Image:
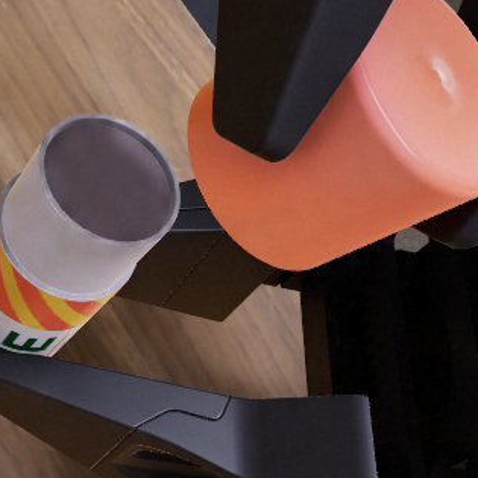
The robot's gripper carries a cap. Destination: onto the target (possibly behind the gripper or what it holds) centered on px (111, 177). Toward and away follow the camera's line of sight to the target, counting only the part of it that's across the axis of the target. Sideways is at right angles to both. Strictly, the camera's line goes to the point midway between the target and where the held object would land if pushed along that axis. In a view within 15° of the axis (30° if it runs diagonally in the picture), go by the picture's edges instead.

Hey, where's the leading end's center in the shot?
(269, 169)

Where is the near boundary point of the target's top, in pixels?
(67, 222)

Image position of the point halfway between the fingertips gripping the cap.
(349, 198)

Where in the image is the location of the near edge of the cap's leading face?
(222, 229)

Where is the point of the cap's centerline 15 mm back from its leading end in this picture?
(362, 117)

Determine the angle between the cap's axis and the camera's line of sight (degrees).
53

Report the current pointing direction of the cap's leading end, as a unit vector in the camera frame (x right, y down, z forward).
[-0.54, 0.32, 0.78]

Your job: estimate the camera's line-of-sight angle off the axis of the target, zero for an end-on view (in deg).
41

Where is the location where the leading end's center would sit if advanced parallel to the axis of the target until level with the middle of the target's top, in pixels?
(166, 267)

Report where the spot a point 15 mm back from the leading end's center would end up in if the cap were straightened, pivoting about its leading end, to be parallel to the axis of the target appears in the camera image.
(341, 100)

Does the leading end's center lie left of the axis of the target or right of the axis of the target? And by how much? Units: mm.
16 mm right

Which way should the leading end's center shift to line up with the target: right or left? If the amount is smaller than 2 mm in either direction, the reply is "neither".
left

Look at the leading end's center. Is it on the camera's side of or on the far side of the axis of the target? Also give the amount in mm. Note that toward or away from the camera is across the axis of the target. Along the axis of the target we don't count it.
6 mm to the camera's side

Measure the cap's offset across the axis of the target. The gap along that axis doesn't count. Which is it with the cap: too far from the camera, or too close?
Too close to the camera, 6 mm.

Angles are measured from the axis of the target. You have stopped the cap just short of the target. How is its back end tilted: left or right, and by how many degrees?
Right, 12°

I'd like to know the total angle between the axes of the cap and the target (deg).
13
